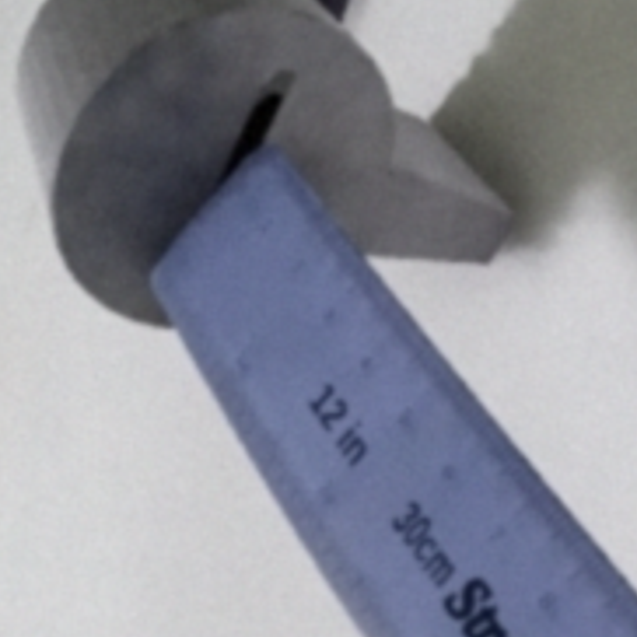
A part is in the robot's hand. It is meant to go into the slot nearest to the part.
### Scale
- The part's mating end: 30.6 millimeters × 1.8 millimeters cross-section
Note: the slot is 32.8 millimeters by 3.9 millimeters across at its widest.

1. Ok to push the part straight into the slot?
Not yet. Swing the part's rear end 2° left and 6° closer to the camera, pivoting on its leading end. Twist it 19° counterclockwise, as seen from its rear end. Shift the part 5.6 mm right and 0.9 mm closer to the camera. Then push it straight in.

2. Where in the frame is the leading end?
(205, 207)

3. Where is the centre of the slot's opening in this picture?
(231, 182)

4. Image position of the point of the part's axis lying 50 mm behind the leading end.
(350, 425)

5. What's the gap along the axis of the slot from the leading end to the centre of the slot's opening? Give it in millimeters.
1.0 mm

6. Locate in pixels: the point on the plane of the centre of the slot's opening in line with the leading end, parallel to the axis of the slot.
(203, 204)

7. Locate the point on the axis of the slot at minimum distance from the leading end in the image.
(233, 185)

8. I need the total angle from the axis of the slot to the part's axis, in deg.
6°
